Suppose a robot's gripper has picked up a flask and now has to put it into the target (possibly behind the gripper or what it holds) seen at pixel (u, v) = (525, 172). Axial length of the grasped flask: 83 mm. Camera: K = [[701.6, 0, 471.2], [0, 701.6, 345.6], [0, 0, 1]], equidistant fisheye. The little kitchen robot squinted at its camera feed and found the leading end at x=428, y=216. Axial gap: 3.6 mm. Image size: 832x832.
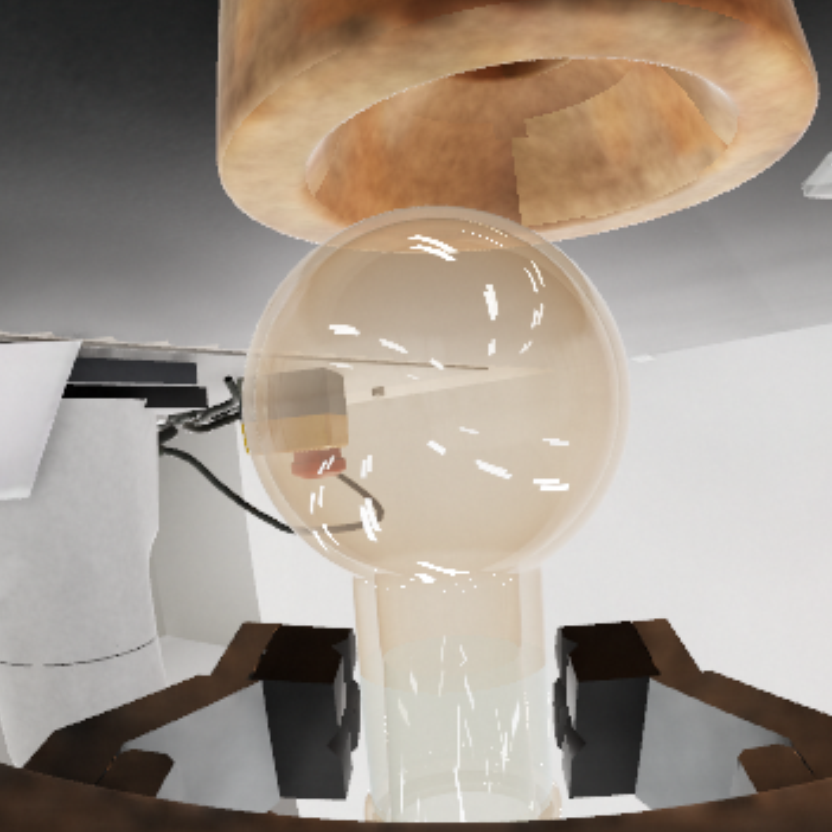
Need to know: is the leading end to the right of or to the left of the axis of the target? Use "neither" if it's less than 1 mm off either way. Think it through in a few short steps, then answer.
Leading end at x=428, y=216, target at x=525, y=172
Gap along the axis ≈ 3.6 mm
Pushed straight in, it lands at x=425, y=190
Its miss has a component of 101.6 px to the left
Scale that way ≈ 7.59 px/mm
Offset = 101.6 / 7.59 = 13.4 mm
Answer: Left

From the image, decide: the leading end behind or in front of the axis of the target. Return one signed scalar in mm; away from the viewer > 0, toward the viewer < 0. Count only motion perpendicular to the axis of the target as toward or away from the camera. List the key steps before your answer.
Leading end at x=428, y=216, target at x=525, y=172
Gap along the axis ≈ 3.6 mm
Pushed straight in, it lands at x=425, y=190
Its miss has a component of 5.4 px away from the viewer
Scale that way ≈ 2.64 px/mm
Offset = 5.4 / 2.64 = 2.0 mm
Answer: 2.0

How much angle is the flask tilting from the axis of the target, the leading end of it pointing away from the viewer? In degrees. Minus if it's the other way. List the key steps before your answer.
Leading end at x=428, y=216
50 mm back along its center line: x=448, y=601
If it were straight, that would be at x=474, y=598
The difference has a component of 1.3 px toward the viewer
At about 1.91 px/mm, that's 1.3 / 1.91 = 0.7 mm
Its rear end leans asin(0.7 / 50) = 1° that way, so its leading end points away from the viewer
Answer: 1

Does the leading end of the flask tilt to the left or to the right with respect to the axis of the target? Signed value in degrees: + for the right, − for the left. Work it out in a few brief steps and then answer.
Leading end at x=428, y=216
50 mm back along its center line: x=448, y=601
If it were straight, that would be at x=474, y=598
The difference has a component of 26.0 px to the left
At about 7.86 px/mm, that's 26.0 / 7.86 = 3.3 mm
Its rear end leans asin(3.3 / 50) = 4° that way, so its leading end points to the right
Answer: 4

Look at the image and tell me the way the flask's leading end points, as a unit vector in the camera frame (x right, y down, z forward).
[-0.05, -0.99, 0.14]
